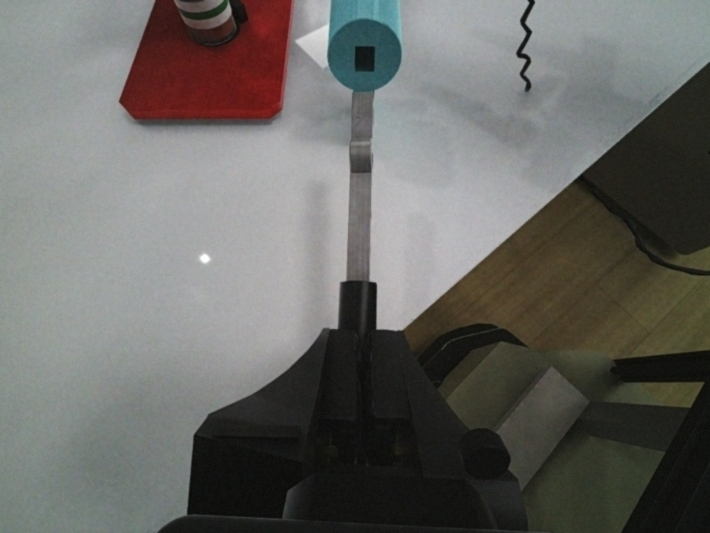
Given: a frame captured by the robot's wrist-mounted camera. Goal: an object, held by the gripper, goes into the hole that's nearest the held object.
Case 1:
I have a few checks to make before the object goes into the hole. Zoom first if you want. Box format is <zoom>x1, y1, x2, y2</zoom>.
<zoom>300, 0, 470, 170</zoom>
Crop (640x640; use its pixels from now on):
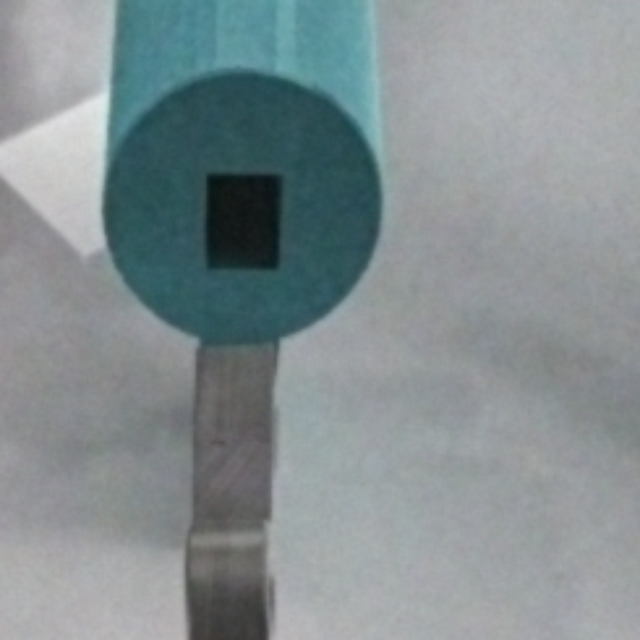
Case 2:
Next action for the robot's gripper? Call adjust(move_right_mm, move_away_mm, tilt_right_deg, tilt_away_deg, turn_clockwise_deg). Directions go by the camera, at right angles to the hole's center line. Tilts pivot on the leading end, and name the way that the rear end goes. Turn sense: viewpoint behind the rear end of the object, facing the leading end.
adjust(0.2, 0.6, 1, -9, 6)
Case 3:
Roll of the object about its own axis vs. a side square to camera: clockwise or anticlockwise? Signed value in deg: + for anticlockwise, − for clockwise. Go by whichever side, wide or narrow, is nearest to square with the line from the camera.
6
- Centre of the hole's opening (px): (242, 223)
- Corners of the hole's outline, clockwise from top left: (203, 173), (283, 174), (278, 269), (204, 269)
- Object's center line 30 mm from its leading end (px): (233, 582)
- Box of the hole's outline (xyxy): [203, 173, 283, 269]
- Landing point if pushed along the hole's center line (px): (240, 219)
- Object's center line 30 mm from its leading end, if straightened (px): (237, 558)
